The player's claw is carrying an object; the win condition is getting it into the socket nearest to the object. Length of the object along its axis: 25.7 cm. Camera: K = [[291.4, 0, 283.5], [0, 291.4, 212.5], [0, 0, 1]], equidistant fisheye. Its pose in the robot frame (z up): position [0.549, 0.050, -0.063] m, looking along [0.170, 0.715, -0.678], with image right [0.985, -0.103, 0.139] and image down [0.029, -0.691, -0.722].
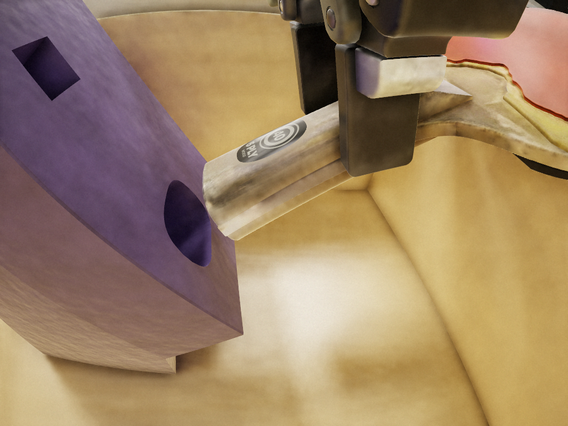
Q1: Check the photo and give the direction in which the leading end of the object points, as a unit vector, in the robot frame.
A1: [-0.84, -0.09, -0.53]
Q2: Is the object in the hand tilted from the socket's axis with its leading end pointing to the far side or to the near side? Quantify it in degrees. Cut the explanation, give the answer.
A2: near side, 1°
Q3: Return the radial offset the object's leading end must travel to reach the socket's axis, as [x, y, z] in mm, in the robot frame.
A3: [0.4, -1.6, -0.3]
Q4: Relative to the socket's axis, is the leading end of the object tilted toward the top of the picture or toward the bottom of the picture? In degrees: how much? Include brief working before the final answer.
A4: Leading end at [218, 201]
50 mm back along its center line: [339, 141]
If it were straight, that would be at [338, 139]
The difference has a component of 3.0 px toward the bottom of the picture
At about 2.82 px/mm, that's 3.0 / 2.82 = 1.1 mm
Its rear end leans asin(1.1 / 50) = 1° that way, so its leading end points toward the top of the picture
Answer: up, 1°
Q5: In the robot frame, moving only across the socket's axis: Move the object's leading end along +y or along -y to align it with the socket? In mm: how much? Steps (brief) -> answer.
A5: Move toward the bottom of the picture ≈ 1.3 mm, along [0.50, -0.56, -0.66]
Move to the far side ≈ -1.1 mm, along [0.26, 0.83, -0.50]
y: 1.3 × -0.56 + -1.1 × 0.83 = -1.6 mm
Answer: -y, 1.6 mm
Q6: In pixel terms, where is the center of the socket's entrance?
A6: [190, 221]
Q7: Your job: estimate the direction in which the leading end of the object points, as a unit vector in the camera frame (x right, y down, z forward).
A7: [-0.89, 0.42, 0.16]
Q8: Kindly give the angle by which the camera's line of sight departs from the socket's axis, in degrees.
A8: 63°
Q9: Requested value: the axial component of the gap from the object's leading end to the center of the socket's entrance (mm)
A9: 13.8 mm
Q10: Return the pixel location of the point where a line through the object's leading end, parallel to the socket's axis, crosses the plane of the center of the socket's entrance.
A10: [189, 217]
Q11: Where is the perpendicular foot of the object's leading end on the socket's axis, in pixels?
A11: [218, 205]
